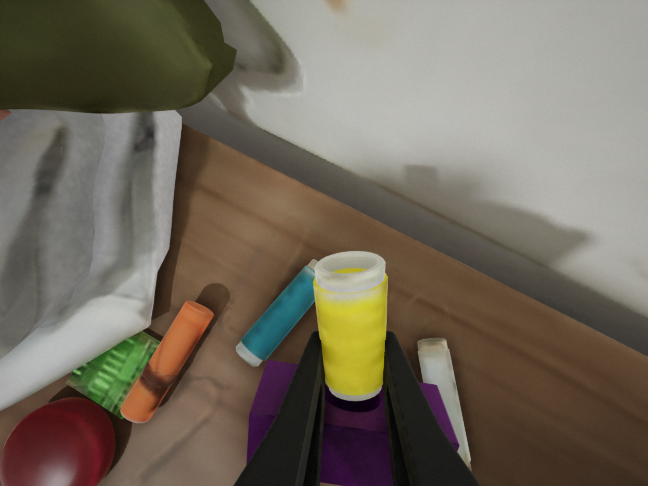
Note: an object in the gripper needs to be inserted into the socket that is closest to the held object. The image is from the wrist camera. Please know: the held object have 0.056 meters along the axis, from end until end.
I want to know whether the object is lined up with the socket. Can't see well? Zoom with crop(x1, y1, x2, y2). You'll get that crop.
crop(250, 220, 500, 470)
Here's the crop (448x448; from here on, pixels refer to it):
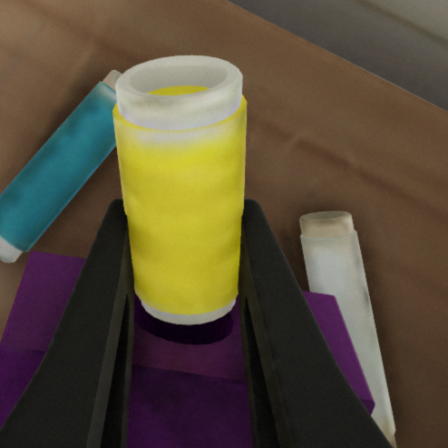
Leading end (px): (187, 299)
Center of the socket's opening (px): (180, 315)
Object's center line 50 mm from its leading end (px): (175, 106)
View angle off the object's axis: 32°
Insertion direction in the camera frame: [-0.13, 0.93, 0.35]
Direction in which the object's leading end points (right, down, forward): [0.09, 0.84, 0.53]
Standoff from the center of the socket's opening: 4.3 mm
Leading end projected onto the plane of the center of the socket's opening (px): (184, 315)

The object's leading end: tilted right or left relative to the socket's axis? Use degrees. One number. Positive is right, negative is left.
9

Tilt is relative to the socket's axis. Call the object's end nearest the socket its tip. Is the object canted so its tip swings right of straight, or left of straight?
Right

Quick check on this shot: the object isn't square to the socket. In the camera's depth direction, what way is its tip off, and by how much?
Away from the camera, 14°

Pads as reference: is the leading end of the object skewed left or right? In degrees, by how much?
Right, 1°
